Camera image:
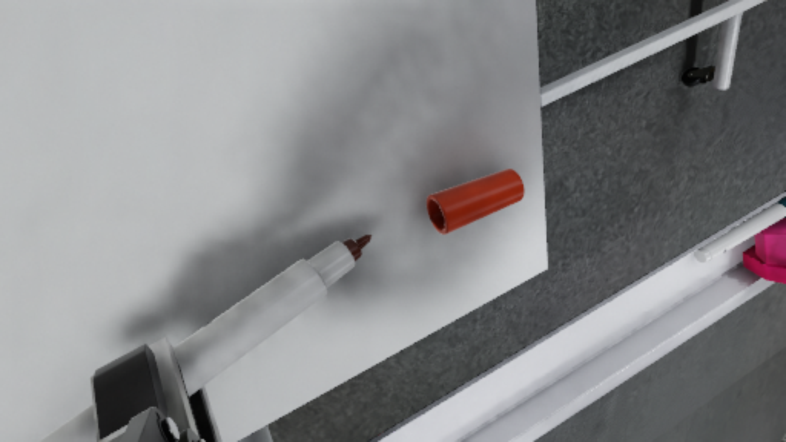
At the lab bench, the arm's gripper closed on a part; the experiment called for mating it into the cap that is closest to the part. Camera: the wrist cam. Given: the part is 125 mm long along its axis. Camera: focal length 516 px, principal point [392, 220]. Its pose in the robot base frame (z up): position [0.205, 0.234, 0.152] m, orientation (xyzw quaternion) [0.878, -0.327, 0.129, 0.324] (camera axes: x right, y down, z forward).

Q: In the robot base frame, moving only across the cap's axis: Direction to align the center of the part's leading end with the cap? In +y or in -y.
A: -y

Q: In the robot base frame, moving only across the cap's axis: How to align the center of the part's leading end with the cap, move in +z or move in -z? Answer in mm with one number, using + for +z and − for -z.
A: 1

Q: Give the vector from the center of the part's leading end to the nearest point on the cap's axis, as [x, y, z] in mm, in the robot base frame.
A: [-0.8, -1.6, 0.6]

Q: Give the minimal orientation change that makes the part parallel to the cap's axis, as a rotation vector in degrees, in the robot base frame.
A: [-6, -13, -6]

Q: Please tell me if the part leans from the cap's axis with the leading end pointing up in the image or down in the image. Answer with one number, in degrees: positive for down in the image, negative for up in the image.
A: -14

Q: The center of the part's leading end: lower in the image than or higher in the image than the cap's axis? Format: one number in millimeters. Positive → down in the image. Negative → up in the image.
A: -2

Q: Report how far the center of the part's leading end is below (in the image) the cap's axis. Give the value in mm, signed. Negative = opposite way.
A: -2

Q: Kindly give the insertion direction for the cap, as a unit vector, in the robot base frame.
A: [0.90, -0.43, 0.00]

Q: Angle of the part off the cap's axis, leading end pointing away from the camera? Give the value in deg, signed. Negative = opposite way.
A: 7
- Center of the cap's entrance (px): [436, 215]
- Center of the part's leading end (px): [371, 235]
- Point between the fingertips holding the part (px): [155, 378]
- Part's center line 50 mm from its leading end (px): [255, 318]
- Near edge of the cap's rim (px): [441, 212]
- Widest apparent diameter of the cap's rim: 31 px
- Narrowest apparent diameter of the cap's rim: 12 px
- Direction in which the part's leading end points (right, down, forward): [0.74, -0.54, 0.40]
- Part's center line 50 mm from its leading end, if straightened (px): [237, 286]
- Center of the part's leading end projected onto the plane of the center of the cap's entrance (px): [435, 210]
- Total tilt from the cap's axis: 15 deg
